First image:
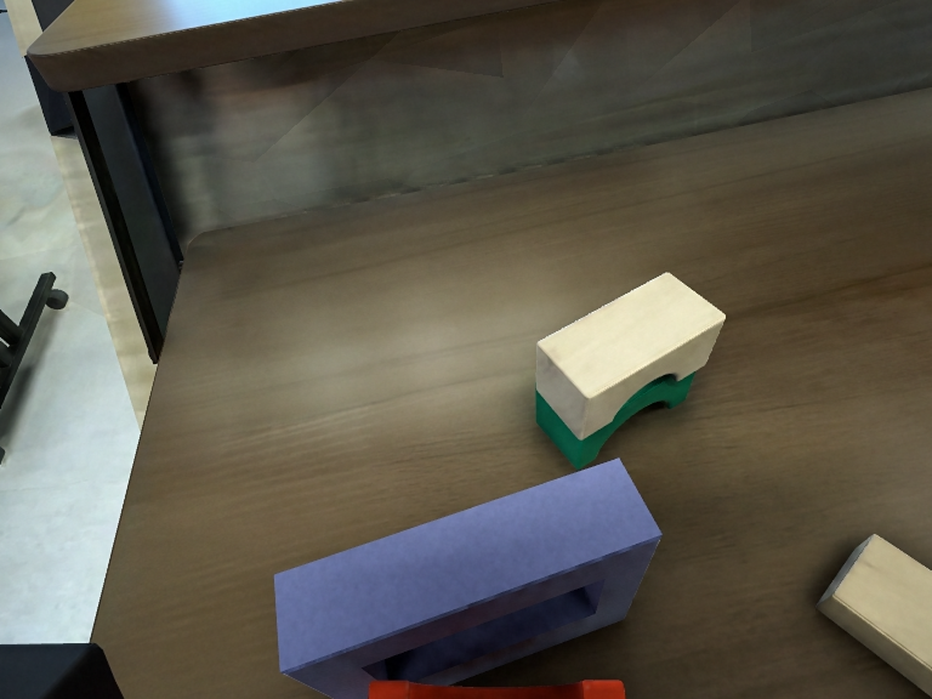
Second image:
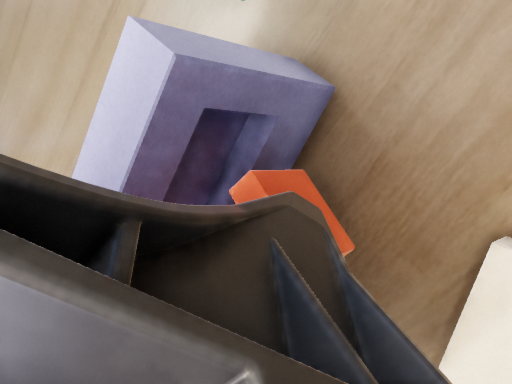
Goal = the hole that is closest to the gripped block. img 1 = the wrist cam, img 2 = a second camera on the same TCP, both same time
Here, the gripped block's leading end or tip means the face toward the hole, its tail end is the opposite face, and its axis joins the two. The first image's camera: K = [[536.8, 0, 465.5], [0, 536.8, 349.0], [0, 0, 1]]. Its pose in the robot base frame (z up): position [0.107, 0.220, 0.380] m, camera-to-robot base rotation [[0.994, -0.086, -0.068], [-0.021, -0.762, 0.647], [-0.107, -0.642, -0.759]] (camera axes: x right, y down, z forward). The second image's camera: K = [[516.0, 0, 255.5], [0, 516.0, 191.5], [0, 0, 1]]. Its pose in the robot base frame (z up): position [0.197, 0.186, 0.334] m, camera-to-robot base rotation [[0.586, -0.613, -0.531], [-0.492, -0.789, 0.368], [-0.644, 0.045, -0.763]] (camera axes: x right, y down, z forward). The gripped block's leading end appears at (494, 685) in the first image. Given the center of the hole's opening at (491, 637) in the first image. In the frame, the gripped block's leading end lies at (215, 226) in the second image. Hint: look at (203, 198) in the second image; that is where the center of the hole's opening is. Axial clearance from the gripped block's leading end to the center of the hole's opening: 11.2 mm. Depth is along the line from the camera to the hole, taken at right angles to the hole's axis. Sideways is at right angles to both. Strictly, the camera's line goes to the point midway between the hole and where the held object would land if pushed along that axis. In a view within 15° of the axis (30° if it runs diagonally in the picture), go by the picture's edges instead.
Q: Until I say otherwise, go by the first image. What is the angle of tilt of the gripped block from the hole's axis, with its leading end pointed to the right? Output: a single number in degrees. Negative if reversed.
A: 18

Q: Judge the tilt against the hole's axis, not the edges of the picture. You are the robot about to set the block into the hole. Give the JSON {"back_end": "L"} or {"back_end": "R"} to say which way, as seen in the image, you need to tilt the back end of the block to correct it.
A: {"back_end": "R"}
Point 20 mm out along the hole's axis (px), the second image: (241, 237)
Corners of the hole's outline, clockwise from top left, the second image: (204, 107), (279, 116), (202, 264), (127, 279)
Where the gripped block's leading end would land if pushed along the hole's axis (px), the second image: (194, 204)
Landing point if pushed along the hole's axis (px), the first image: (481, 639)
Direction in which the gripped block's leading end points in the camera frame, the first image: [0.01, -0.80, 0.60]
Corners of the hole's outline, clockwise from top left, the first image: (360, 667), (605, 578), (595, 613), (390, 690)
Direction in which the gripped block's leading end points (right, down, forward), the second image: [-0.51, -0.81, 0.31]

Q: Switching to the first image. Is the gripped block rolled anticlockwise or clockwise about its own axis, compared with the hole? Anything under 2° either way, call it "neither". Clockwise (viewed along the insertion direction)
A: Clockwise

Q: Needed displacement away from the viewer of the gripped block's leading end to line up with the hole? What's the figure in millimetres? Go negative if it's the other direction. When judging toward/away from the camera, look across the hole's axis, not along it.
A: 2.4

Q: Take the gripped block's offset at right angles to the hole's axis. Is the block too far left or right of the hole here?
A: left

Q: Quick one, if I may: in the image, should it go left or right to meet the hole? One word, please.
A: right

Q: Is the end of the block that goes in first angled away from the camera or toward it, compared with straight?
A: toward

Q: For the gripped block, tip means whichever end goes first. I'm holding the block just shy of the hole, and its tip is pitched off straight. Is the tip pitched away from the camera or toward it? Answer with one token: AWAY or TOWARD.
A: TOWARD

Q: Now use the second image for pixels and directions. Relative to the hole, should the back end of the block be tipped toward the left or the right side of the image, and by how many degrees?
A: Toward the right side, 13 degrees

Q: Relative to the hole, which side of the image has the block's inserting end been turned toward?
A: Right
